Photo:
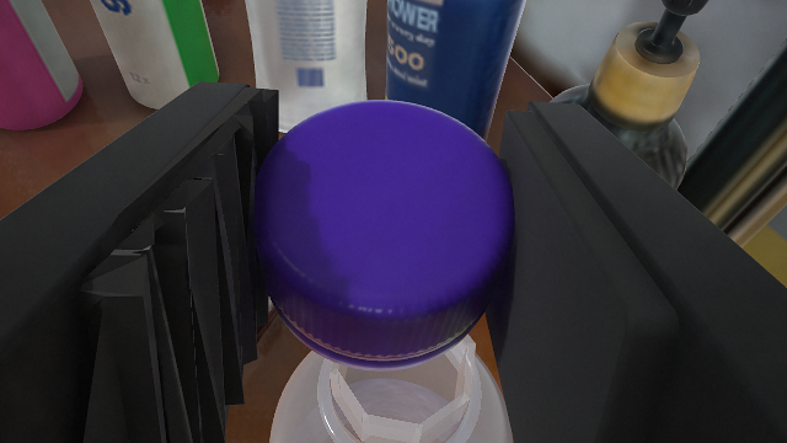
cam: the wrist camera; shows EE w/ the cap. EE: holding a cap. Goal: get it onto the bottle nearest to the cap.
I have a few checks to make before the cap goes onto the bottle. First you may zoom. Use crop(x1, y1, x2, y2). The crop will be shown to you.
crop(200, 33, 610, 443)
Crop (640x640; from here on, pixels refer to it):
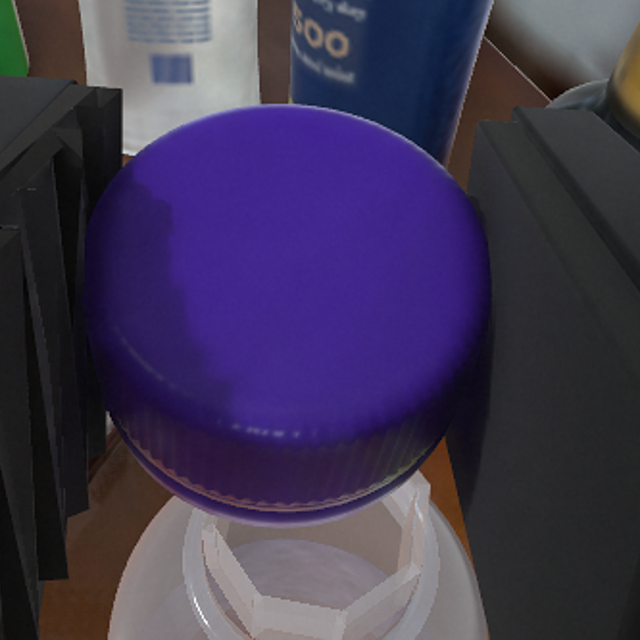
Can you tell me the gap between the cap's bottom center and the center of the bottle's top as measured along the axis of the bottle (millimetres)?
25.9 mm
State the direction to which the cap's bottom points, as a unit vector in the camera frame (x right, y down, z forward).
[-0.06, 0.55, 0.83]
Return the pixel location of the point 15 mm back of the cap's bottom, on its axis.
(288, 256)
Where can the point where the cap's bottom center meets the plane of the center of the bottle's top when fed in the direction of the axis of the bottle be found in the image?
(275, 479)
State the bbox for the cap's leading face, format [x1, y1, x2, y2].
[103, 222, 455, 529]
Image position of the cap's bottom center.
(281, 360)
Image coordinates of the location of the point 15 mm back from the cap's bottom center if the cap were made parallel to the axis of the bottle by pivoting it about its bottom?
(286, 256)
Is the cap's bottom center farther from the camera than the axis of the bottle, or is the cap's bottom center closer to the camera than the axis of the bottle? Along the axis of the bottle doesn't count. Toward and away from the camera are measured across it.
Farther
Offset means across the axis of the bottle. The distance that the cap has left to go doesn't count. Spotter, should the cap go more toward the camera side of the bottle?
Yes
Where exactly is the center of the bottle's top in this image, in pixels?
(317, 507)
